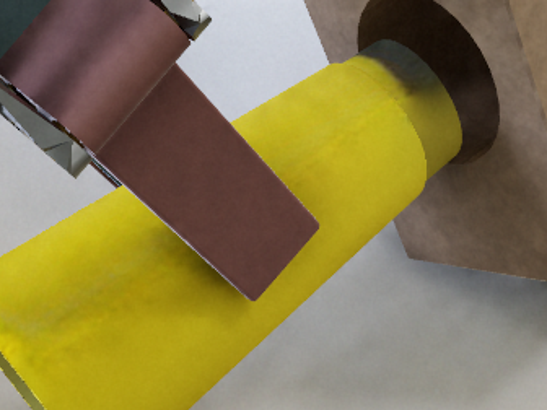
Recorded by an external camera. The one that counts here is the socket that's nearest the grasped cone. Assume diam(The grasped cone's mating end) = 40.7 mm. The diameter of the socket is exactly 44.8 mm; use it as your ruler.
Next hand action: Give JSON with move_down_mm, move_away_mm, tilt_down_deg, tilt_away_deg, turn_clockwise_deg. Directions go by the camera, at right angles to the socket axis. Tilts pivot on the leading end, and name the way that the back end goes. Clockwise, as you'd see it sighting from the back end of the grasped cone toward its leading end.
{"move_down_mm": -2.4, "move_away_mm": -0.7, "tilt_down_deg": -1, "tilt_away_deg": -9, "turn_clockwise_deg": 0}
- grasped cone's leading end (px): [413, 100]
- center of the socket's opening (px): [425, 80]
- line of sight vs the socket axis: 54°
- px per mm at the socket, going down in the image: 4.3
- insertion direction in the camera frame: [0.73, -0.58, 0.36]
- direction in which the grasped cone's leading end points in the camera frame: [0.77, -0.61, 0.21]
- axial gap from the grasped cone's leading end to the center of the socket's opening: 5 mm
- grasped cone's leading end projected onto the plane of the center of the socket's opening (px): [429, 89]
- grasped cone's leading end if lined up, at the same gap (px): [409, 91]
